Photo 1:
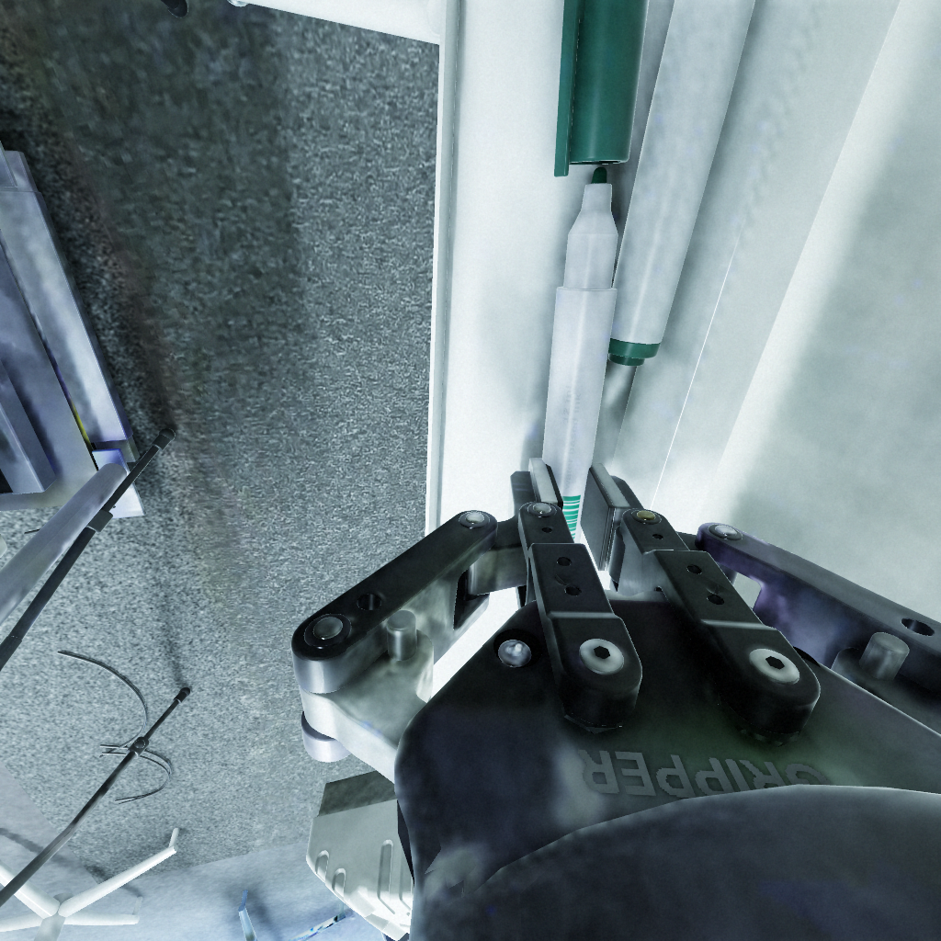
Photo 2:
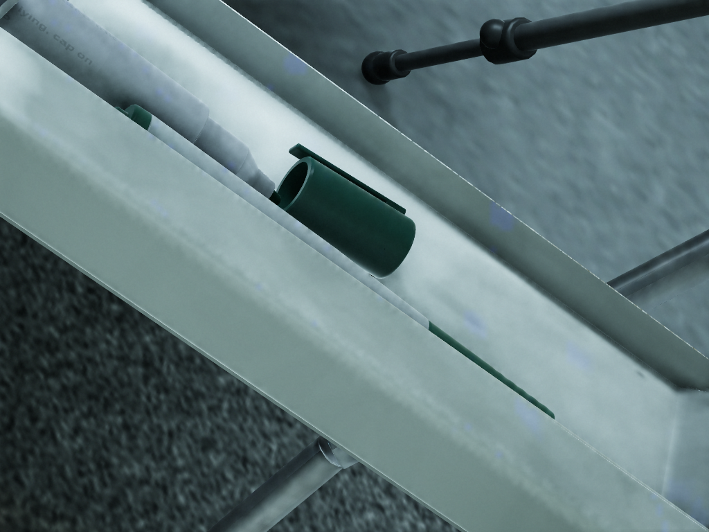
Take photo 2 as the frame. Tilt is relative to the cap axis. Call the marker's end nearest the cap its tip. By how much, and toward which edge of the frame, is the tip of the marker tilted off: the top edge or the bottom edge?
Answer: 5° toward the bottom edge
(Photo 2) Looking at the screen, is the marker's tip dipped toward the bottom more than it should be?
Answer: Yes
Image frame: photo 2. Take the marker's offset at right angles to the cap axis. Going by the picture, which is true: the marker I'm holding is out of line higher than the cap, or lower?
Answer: lower
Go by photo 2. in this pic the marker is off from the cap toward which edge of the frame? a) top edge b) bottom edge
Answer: b
